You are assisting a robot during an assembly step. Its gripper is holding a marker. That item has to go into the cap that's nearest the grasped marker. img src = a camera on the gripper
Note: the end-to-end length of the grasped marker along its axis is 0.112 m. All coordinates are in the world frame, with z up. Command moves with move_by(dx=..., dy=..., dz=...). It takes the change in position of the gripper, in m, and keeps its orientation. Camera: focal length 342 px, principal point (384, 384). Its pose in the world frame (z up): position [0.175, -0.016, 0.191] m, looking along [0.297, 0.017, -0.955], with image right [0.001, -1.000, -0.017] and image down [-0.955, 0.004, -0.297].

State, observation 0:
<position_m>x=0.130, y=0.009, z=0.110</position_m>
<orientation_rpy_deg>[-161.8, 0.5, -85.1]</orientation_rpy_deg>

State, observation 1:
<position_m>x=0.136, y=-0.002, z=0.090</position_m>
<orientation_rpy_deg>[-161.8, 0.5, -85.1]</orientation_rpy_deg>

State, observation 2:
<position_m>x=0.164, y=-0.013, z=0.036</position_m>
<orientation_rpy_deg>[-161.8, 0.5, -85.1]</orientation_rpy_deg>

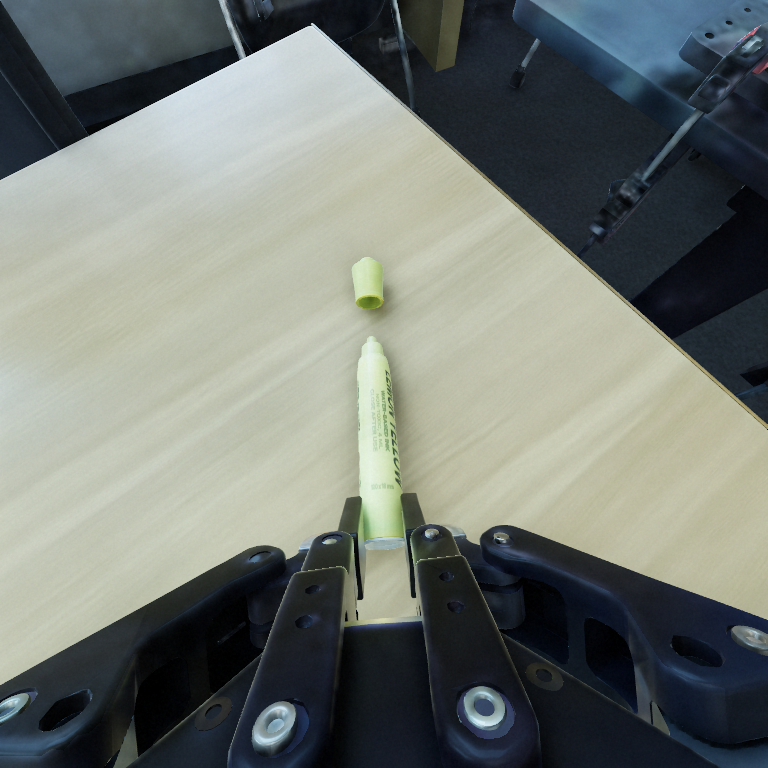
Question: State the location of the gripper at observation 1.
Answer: x=0.136, y=-0.002, z=0.090
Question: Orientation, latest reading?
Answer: [-161.8, 0.5, -85.1]
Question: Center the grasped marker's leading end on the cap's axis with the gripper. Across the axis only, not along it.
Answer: move_by(dx=0.000, dy=0.000, dz=0.009)
